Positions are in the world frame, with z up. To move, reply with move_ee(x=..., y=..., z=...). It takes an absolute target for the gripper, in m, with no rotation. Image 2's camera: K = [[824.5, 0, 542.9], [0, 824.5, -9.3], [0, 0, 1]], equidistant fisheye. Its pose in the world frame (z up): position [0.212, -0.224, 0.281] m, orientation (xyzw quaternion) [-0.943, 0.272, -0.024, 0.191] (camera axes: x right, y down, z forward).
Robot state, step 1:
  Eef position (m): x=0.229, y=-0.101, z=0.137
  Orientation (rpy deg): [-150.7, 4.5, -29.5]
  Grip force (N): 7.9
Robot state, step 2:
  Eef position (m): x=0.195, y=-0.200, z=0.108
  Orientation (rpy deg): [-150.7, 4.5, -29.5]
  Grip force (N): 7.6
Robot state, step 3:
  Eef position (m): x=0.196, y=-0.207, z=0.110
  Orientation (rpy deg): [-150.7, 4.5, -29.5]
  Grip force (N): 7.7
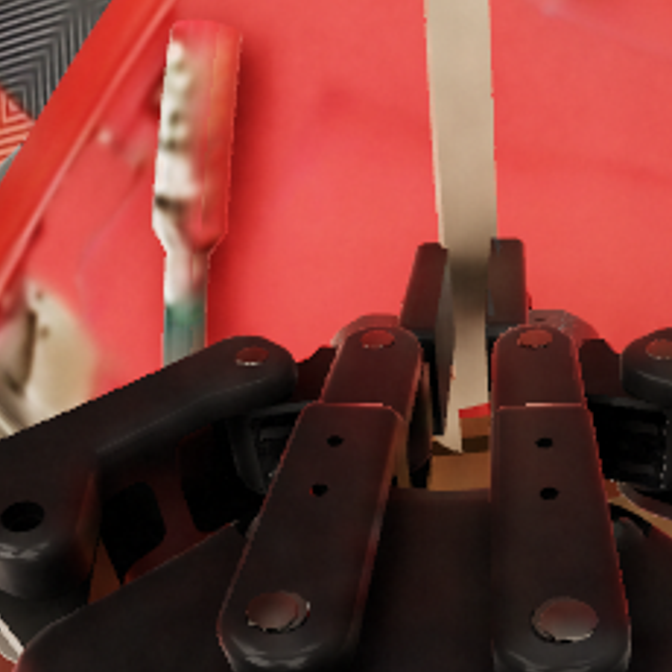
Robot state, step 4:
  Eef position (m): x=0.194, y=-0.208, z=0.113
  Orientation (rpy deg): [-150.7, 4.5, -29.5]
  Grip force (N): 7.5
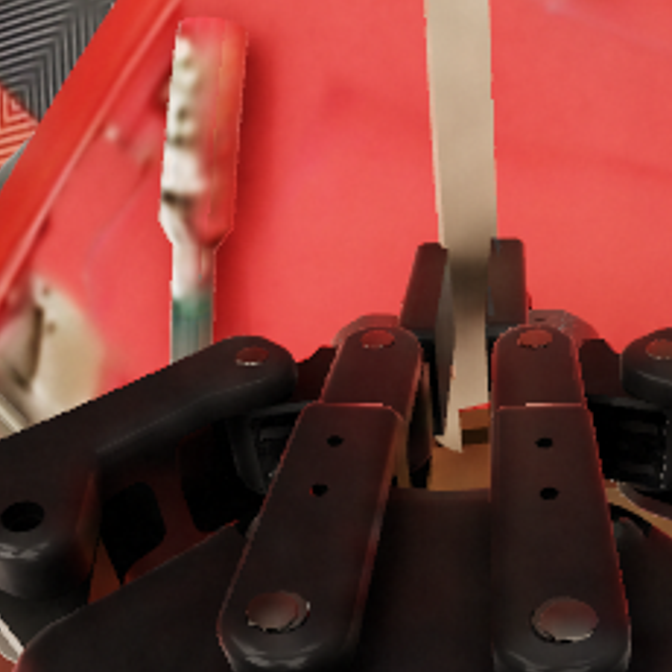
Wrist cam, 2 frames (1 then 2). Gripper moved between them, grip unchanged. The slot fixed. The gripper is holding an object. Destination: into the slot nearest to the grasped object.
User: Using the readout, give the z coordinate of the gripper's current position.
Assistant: 0.113

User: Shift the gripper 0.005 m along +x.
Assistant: move_ee(x=0.199, y=-0.208, z=0.113)

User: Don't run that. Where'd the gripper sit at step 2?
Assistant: x=0.195, y=-0.200, z=0.108
